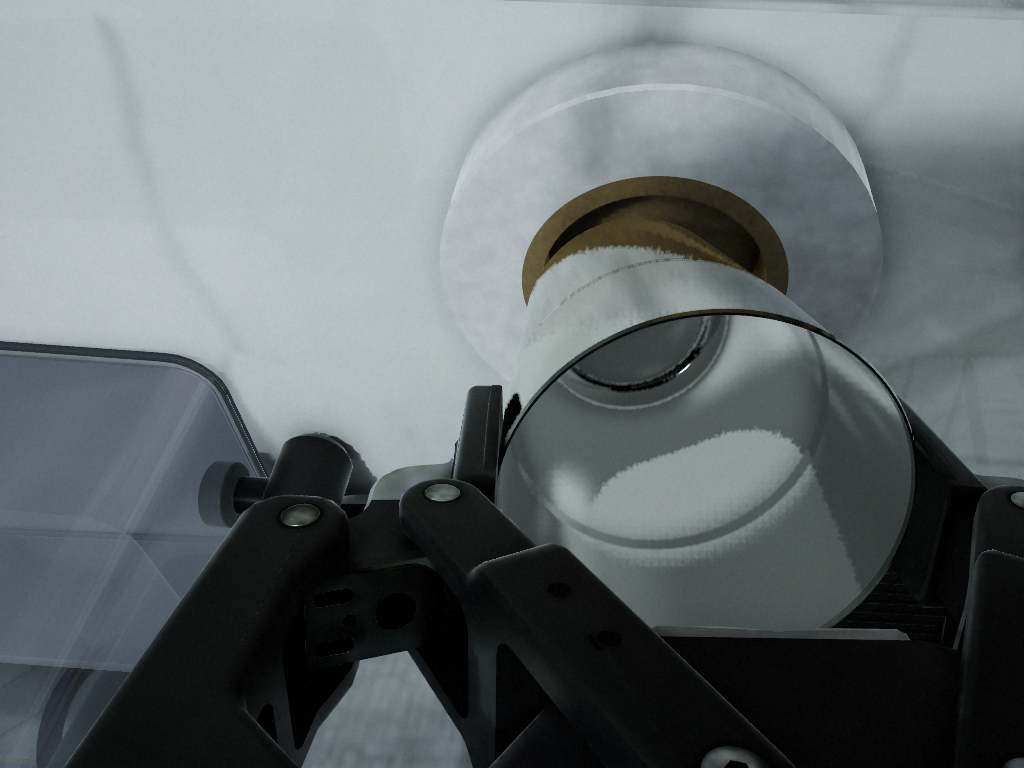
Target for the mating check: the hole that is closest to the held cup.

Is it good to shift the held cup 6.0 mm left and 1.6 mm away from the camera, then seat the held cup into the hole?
Not yet. That move goes the wrong way. Tilt the held cup's tail end 8° left and 23° away from the camera, pivoting on its leading end. Shift the held cup 6.0 mm right and 1.6 mm away from the camera. Then guide it straight in.
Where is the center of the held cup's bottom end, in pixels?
(628, 313)
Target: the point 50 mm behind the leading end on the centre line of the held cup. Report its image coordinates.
(656, 387)
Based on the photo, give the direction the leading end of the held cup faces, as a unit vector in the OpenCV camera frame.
[0.00, -0.39, 0.92]
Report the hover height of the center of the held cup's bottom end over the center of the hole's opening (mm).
12.7 mm
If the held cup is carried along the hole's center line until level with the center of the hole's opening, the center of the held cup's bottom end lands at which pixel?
(629, 283)
